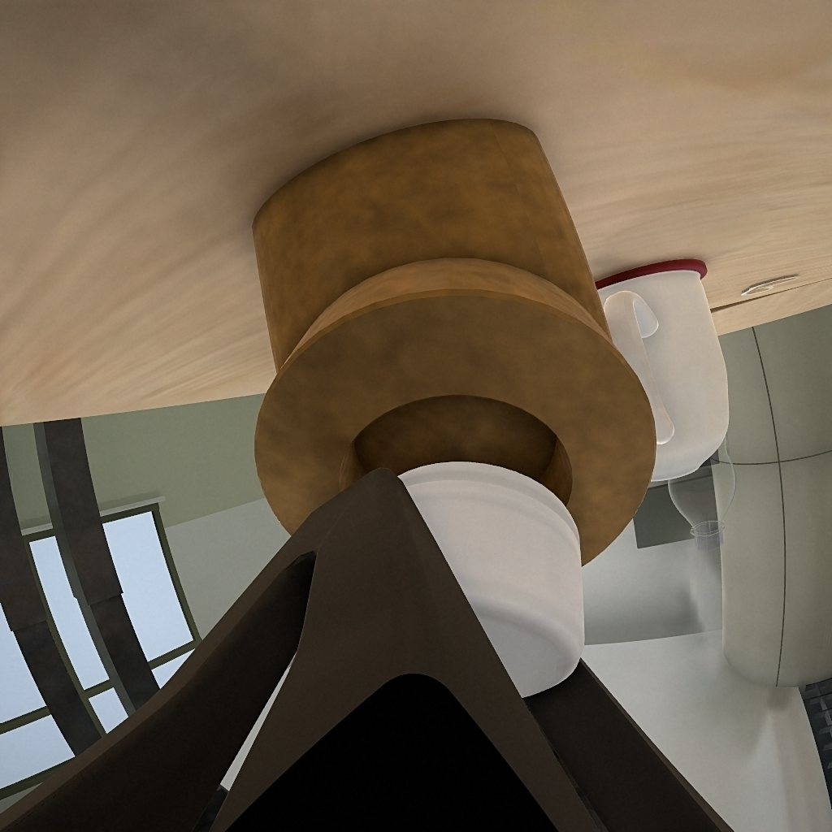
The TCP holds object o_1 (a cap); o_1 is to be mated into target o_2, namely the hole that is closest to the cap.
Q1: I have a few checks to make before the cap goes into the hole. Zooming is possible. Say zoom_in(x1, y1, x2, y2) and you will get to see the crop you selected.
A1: zoom_in(150, 290, 600, 740)
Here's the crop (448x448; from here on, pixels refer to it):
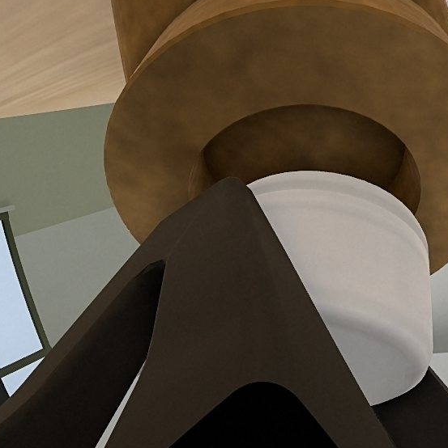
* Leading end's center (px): [319, 243]
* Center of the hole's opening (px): [304, 205]
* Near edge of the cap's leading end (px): [319, 163]
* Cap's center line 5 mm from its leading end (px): [315, 268]
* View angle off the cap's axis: 50°
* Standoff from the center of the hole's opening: 2.3 mm
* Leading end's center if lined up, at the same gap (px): [304, 216]
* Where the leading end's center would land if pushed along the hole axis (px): [319, 231]
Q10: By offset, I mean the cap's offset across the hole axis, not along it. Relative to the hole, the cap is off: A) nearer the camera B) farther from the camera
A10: B
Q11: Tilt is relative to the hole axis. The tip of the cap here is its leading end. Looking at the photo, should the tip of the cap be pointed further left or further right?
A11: It should be pointed further left.
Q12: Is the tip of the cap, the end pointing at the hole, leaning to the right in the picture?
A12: Yes
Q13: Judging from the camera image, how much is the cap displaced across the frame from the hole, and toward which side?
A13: 2.1 mm toward the right
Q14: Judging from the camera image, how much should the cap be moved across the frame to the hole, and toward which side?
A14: 2.1 mm toward the left
